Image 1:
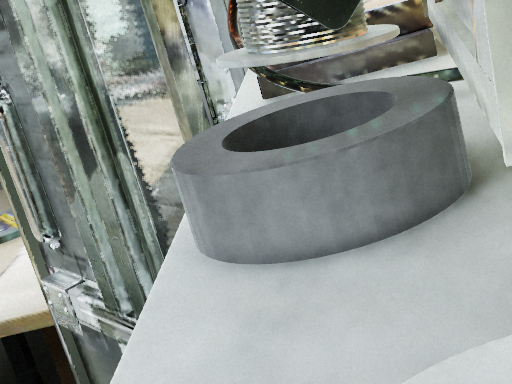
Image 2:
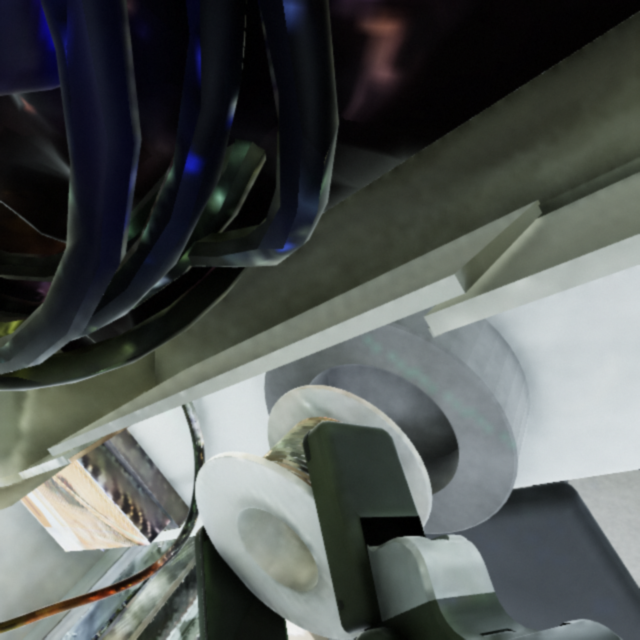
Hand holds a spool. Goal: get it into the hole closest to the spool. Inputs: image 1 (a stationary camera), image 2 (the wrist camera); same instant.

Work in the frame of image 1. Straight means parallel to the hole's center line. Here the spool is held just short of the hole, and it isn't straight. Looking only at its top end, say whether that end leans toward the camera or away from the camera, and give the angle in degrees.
Away from the camera, 2°
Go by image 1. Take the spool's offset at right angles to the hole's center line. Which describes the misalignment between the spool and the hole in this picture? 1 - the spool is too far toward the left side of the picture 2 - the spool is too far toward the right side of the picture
2
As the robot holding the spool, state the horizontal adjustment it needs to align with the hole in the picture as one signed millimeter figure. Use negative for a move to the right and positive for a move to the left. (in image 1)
+4.9 mm
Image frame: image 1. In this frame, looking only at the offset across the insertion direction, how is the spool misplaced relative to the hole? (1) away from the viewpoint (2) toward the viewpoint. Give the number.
2
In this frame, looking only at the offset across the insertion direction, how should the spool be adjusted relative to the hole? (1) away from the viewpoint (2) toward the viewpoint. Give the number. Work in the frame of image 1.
1
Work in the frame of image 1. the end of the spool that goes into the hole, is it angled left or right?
left
